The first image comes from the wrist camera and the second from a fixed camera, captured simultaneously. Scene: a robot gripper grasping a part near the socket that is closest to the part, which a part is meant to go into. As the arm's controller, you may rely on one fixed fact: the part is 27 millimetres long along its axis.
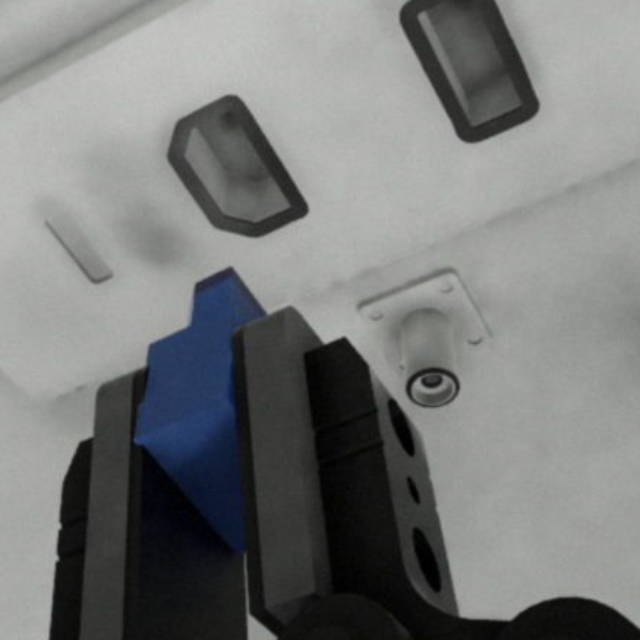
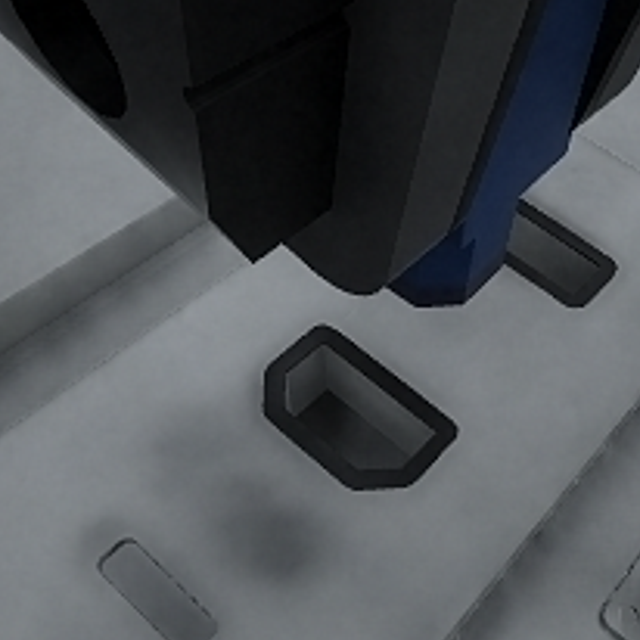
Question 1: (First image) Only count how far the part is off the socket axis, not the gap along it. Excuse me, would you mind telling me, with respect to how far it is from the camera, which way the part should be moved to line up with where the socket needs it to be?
Nearer the camera

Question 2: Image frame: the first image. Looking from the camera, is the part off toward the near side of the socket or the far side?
Far side

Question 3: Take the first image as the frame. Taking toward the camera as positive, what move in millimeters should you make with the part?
2.5 mm

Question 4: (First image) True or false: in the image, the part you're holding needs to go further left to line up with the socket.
True
